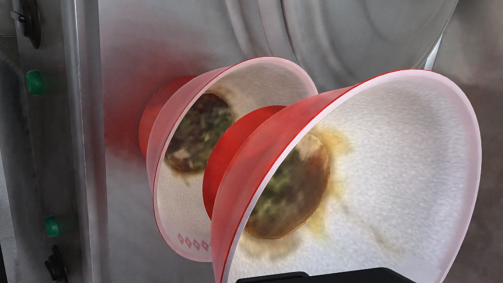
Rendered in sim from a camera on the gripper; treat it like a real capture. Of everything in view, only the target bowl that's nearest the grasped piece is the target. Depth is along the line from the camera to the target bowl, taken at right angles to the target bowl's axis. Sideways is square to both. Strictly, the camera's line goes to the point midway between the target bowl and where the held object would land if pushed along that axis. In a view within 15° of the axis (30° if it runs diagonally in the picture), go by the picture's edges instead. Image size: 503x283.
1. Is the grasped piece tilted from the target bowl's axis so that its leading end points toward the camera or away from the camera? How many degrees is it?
away, 12°
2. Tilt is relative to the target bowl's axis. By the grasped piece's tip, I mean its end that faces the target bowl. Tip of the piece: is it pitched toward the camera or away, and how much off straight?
Away, 12°
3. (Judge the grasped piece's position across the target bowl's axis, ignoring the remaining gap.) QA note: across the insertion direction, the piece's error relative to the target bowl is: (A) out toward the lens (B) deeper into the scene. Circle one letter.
A
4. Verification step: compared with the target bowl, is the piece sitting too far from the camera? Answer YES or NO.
NO
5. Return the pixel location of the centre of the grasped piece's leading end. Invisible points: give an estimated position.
[267, 175]
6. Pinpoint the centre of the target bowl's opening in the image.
[253, 166]
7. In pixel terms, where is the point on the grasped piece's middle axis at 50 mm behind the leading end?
[313, 205]
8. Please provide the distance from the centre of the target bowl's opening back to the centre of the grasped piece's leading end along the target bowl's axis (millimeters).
29.7 mm
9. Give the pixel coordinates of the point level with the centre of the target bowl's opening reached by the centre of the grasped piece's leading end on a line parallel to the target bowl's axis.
[241, 159]
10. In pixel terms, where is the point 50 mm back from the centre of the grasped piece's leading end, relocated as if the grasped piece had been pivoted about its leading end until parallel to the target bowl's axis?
[322, 208]
